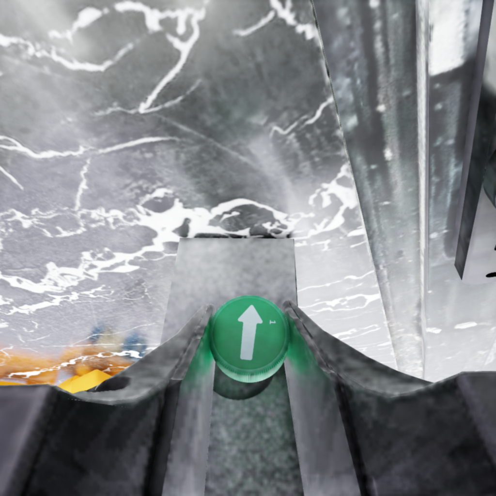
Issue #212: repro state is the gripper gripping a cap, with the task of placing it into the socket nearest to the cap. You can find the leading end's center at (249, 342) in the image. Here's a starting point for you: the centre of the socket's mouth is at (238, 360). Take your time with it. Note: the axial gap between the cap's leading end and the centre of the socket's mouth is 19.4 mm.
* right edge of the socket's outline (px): (276, 355)
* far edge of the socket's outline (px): (235, 325)
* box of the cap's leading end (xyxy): [211, 305, 288, 382]
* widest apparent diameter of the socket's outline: 76 px
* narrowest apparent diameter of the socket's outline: 74 px
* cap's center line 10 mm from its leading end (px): (249, 334)
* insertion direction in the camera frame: [0.03, 0.59, 0.81]
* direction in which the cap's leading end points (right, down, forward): [0.02, 0.51, 0.86]
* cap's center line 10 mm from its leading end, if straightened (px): (248, 331)
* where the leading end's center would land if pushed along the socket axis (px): (250, 358)
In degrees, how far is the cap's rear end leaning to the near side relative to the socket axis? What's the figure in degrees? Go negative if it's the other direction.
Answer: +5
